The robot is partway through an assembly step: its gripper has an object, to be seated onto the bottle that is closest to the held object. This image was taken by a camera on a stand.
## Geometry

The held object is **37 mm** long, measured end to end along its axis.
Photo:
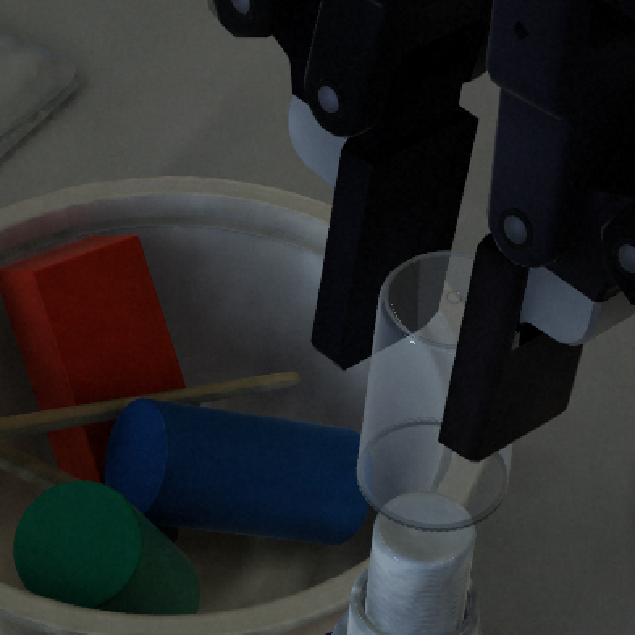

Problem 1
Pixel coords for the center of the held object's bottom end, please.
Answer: [432, 475]
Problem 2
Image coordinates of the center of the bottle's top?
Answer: [425, 526]
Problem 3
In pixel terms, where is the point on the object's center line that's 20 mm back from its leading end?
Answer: [443, 381]
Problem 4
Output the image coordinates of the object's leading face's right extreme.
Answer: [508, 484]
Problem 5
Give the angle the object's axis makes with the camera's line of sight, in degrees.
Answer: 43
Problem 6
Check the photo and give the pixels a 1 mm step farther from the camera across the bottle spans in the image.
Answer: 4.7
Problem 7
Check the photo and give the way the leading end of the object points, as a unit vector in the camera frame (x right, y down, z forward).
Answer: [-0.06, 0.67, 0.74]
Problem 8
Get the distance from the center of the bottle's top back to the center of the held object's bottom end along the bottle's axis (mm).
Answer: 14.8
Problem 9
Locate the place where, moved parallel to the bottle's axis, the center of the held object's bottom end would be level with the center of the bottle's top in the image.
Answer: [425, 541]
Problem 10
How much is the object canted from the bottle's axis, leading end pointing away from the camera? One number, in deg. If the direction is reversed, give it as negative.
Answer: 0
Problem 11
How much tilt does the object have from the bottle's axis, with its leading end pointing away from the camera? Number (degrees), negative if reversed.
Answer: 0
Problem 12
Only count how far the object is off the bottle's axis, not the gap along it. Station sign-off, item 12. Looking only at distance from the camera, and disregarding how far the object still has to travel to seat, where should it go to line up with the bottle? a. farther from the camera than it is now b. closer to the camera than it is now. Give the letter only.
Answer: a
